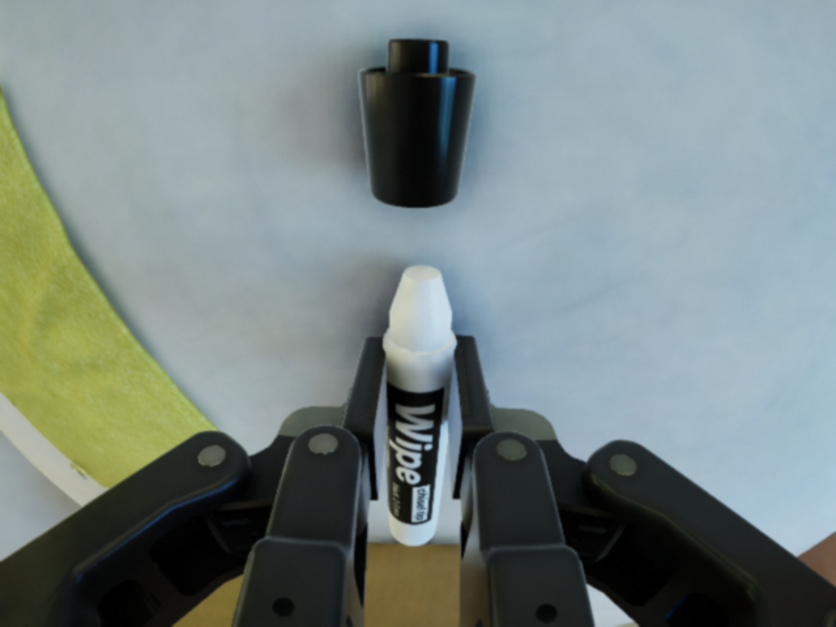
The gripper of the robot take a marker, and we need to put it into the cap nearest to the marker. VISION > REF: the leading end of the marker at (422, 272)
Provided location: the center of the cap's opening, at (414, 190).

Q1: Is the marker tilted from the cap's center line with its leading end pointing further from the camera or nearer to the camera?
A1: further
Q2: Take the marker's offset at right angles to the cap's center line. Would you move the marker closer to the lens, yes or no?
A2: Yes
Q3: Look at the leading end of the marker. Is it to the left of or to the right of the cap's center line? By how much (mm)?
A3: 2.1 mm right
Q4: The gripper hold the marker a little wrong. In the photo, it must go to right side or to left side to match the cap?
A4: Left side
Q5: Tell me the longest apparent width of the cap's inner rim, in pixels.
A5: 79
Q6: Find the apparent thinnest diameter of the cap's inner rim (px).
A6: 29
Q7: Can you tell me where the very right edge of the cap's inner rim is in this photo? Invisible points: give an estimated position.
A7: (453, 192)
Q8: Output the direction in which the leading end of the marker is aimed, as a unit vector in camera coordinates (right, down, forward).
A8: [0.03, -0.87, -0.50]
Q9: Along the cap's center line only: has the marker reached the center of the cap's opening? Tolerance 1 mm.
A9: no
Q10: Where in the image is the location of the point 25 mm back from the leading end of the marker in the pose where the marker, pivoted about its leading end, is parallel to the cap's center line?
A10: (418, 352)
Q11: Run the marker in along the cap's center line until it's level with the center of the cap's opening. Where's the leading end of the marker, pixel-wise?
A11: (425, 185)
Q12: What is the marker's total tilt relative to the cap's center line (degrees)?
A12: 10
